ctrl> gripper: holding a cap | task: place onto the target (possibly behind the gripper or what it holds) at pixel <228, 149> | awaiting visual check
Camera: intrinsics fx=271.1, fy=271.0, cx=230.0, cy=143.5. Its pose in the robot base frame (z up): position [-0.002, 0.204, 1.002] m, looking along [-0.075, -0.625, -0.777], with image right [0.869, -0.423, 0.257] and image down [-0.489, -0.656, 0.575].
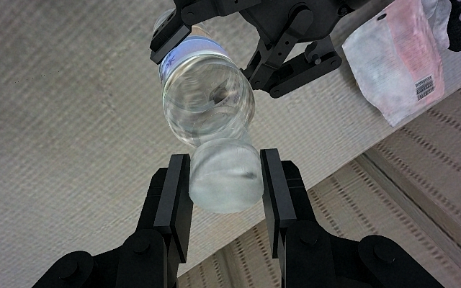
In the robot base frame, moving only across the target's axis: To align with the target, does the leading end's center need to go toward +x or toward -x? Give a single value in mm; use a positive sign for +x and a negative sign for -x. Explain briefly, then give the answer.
Move to the right ≈ 3.7 mm, along [0.99, -0.16, 0.00]
Move further from the camera ≈ 7.6 mm, along [-0.16, -0.99, 0.00]
x: 3.7 × 0.99 + 7.6 × -0.16 = 2.4 mm
Answer: 2.4

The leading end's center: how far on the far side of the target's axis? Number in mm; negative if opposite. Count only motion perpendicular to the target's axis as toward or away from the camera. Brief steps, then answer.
Leading end at [225, 163], target at [228, 149]
Gap along the axis ≈ 17.2 mm
Pushed straight on, it lands at [217, 140]
Its miss has a component of 12.1 px nearer to the camera
Scale that way ≈ 1.58 px/mm
Offset = 12.1 / 1.58 = 7.7 mm
Answer: -7.7

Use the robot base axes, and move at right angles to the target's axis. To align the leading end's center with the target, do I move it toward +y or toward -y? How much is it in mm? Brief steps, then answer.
Move to the right ≈ 3.7 mm, along [0.99, -0.16, 0.00]
Move further from the camera ≈ 7.6 mm, along [-0.16, -0.99, 0.00]
y: 3.7 × -0.16 + 7.6 × -0.99 = -8.1 mm
Answer: 8.1 mm -y

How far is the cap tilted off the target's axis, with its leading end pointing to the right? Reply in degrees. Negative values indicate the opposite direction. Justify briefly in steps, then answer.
Leading end at [225, 163]
10 mm back along its center line: [226, 181]
If it were straight, that would be at [231, 178]
The difference has a component of 6.0 px to the left
At about 2.46 px/mm, that's 6.0 / 2.46 = 2.4 mm
Its tail end leans asin(2.4 / 10) = 14° that way, so its leading end points to the right
Answer: 14

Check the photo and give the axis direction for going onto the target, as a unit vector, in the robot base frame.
[0.00, 0.00, -1.00]

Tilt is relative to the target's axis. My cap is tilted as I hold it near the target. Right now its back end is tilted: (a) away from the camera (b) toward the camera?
a

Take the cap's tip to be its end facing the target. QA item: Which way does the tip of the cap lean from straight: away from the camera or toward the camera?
The tip leans 6° toward the camera.

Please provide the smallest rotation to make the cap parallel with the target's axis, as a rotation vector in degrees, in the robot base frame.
[-3, 15, 0]

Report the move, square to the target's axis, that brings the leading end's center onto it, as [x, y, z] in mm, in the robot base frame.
[2.4, -8.1, 0.0]
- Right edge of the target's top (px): [251, 139]
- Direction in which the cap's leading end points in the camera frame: [-0.05, -0.72, 0.70]
